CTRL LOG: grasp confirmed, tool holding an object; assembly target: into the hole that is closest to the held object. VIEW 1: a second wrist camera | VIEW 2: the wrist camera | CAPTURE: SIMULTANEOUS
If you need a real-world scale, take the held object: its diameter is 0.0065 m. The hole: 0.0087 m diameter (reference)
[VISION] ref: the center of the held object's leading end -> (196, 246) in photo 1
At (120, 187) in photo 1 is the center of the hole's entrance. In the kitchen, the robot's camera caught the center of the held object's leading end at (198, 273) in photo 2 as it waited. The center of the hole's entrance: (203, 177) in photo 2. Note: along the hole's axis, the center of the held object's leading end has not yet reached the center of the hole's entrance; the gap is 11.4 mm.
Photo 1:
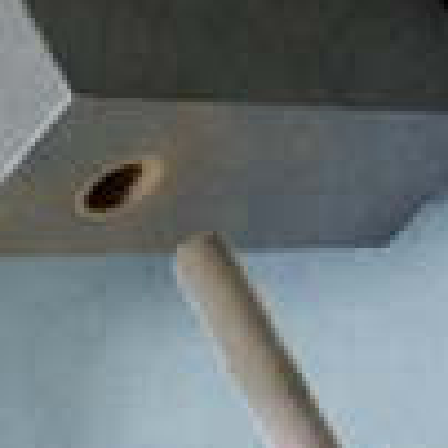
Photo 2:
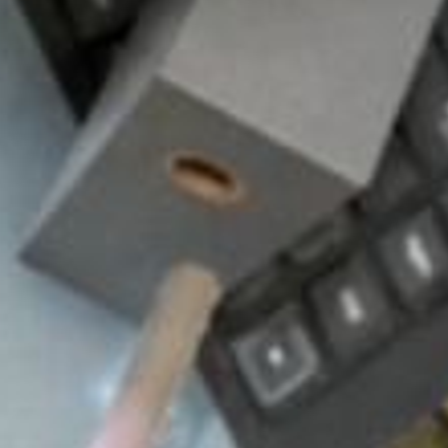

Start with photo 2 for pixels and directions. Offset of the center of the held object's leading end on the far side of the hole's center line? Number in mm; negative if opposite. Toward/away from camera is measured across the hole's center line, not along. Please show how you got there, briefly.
Photo 2: leading end at (198, 273), hole at (203, 177)
Photo 1: leading end at (196, 246), hole at (120, 187)
Let g be the gap along the axis, d the offset away from photo 2's camera, and s the offset to the right in photo 2
s ≈ 4.2 mm
In photo 2 it looks 11.0 mm out along the axis: 0.9 g + 0.44 d - 0.01 s = 11.0
In photo 1 it looks 4.1 mm across the axis (right is positive): 0.75 d + 0.66 s = 4.1
Solving: g = 11.4 mm, d = 1.8 mm
Final answer: +1.8

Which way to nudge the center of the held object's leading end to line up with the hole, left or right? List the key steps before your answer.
Leading end at (198, 273), hole at (203, 177)
Gap along the axis ≈ 11.4 mm
Pushed straight in, it lands at (232, 197)
Its miss has a component of 34.1 px right
Scale that way ≈ 8.05 px/mm
Offset = 34.1 / 8.05 = 4.2 mm
Final answer: Left
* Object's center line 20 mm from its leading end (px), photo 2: (134, 418)
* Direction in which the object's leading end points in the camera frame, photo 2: [0.42, -0.78, 0.46]
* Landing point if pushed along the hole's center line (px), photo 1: (149, 161)
